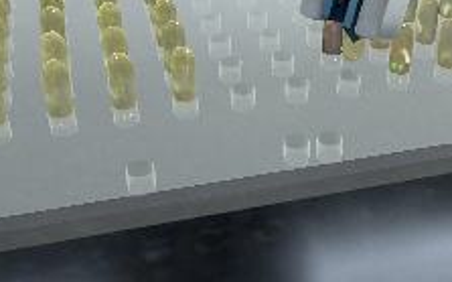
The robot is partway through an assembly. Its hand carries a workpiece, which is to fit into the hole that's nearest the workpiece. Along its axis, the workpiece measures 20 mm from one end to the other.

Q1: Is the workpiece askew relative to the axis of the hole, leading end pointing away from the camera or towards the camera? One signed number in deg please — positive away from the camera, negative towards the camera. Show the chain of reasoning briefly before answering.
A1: Leading end at (350, 60)
10 mm back along its center line: (356, 27)
If it were straight, that would be at (352, 28)
The difference has a component of 1.7 px away from the camera
At about 1.65 px/mm, that's 1.7 / 1.65 = 1.0 mm
Its tail end leans asin(1.0 / 10) = 6° that way, so its leading end points towards the camera
Final answer: -6
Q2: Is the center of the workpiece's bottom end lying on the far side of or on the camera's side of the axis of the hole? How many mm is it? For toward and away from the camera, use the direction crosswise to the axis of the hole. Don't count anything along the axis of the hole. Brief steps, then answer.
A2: Leading end at (350, 60), hole at (349, 75)
Gap along the axis ≈ 6.4 mm
Pushed straight in, it lands at (348, 80)
Its miss has a component of 5.4 px towards the camera
Scale that way ≈ 1.77 px/mm
Offset = 5.4 / 1.77 = 3.1 mm
Final answer: camera's side, 3.1 mm
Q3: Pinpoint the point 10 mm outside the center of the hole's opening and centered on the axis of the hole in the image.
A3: (351, 44)
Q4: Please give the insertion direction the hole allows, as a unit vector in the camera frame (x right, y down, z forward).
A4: [-0.07, 0.84, 0.54]
